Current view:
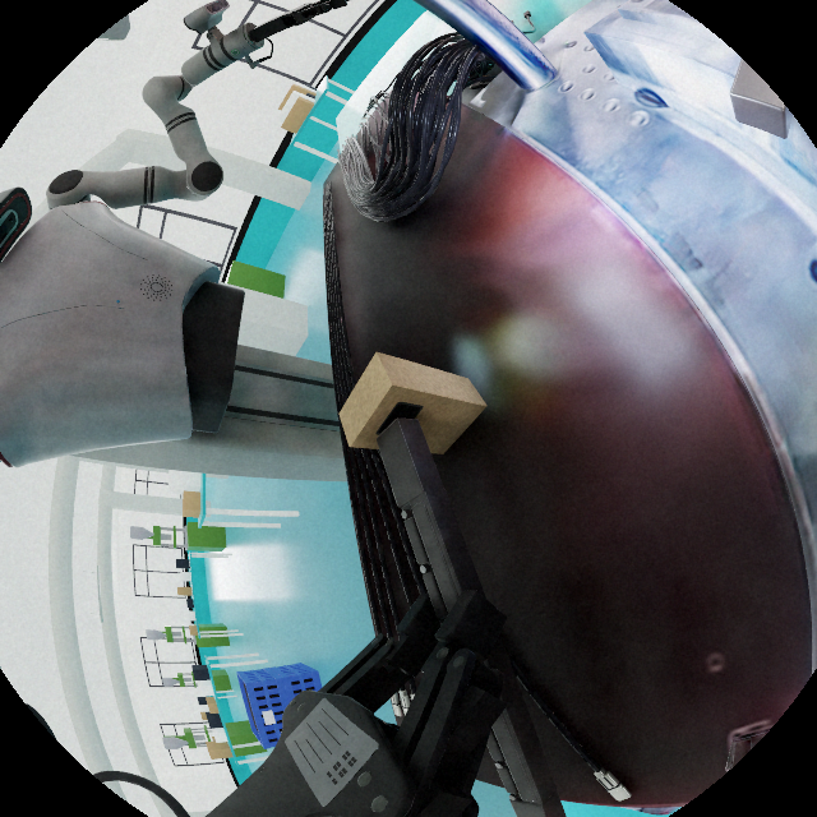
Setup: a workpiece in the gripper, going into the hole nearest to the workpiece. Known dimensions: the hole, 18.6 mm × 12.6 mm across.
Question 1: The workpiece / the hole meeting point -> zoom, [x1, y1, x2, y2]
[310, 380, 520, 590]
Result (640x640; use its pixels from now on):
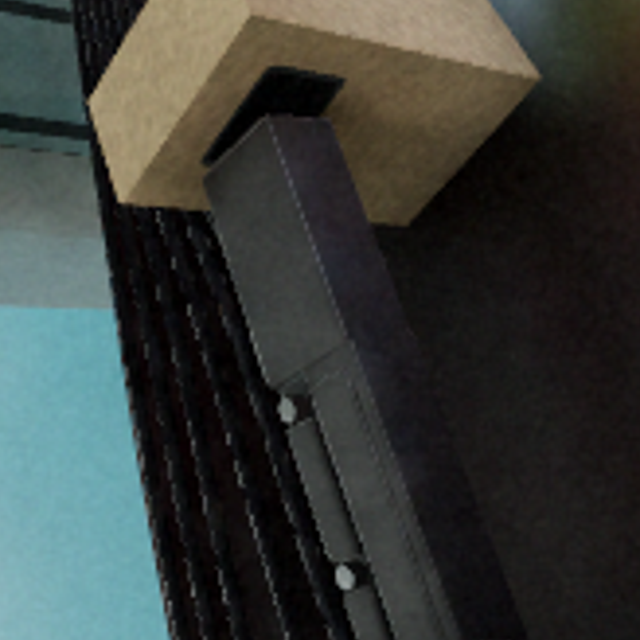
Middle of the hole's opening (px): [272, 122]
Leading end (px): [263, 146]
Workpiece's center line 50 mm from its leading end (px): [383, 486]
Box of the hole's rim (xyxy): [205, 70, 340, 168]
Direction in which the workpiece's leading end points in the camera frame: [-0.31, -0.84, 0.45]
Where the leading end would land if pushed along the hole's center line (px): [255, 129]

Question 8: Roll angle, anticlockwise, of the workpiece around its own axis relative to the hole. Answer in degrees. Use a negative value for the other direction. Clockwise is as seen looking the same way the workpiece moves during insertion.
2

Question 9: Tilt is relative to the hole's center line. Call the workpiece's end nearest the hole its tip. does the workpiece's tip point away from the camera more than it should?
no

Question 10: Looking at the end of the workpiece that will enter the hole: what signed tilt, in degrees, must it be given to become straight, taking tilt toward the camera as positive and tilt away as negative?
-11°

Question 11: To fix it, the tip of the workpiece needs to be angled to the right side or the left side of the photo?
It needs to be angled to the left side.

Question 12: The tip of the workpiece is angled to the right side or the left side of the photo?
It is angled to the right side.
